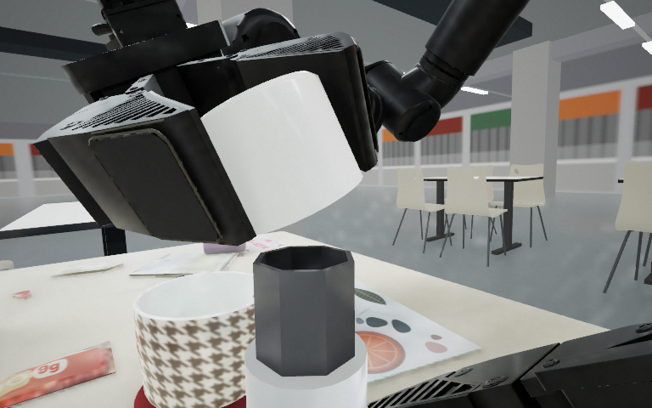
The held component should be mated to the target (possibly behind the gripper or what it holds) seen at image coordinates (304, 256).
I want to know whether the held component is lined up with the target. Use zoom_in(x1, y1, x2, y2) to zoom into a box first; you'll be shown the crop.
zoom_in(170, 70, 410, 310)
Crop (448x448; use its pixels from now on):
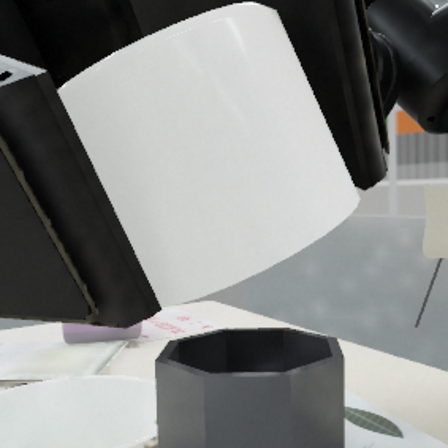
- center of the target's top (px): x=251, y=348
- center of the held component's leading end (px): x=251, y=246
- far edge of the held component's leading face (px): x=246, y=228
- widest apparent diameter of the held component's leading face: 240 px
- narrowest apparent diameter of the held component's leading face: 45 px
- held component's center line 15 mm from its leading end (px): x=198, y=139
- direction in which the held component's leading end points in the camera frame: [0.43, 0.88, 0.22]
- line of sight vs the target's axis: 75 degrees
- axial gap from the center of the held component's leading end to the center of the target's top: 13.4 mm
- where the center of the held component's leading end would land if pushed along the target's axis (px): x=253, y=348
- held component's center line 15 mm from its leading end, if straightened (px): x=249, y=128
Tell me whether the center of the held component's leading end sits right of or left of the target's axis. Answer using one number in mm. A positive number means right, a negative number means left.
0.3
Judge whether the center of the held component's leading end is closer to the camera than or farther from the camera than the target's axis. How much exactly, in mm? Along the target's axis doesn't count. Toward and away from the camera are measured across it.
0.1 mm farther
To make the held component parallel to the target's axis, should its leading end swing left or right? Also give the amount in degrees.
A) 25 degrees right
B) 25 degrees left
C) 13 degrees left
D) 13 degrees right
B
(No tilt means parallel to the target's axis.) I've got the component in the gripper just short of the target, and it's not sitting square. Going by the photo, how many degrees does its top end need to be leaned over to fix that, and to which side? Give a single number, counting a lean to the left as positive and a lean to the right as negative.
-25°
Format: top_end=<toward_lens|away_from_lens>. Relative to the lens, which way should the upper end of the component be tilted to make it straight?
top_end=away_from_lens
